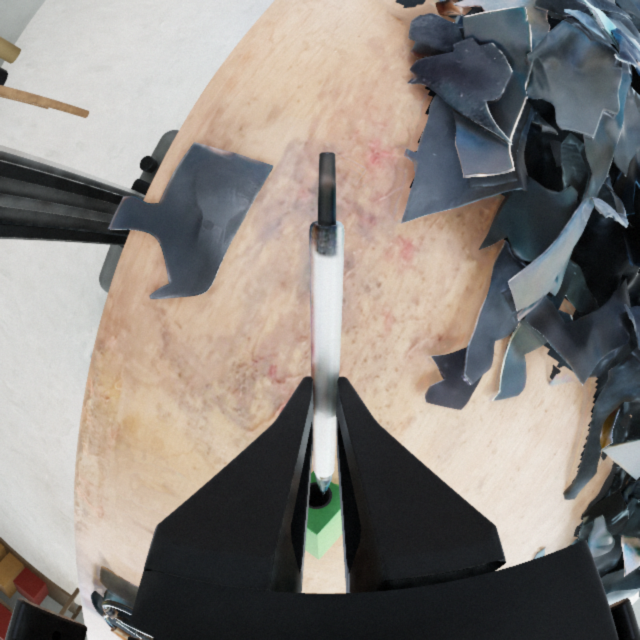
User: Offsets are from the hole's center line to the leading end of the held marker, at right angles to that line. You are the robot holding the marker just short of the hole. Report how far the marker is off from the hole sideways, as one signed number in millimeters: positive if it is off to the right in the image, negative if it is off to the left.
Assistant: +4 mm

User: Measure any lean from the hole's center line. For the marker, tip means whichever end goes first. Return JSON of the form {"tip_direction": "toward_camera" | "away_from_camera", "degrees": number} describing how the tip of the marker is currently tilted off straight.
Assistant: {"tip_direction": "toward_camera", "degrees": 3}

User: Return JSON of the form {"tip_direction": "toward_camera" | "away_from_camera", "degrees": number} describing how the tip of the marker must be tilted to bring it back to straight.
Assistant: {"tip_direction": "away_from_camera", "degrees": 3}

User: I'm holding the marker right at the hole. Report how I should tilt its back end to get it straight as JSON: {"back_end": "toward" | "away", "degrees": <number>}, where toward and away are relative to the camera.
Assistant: {"back_end": "toward", "degrees": 3}
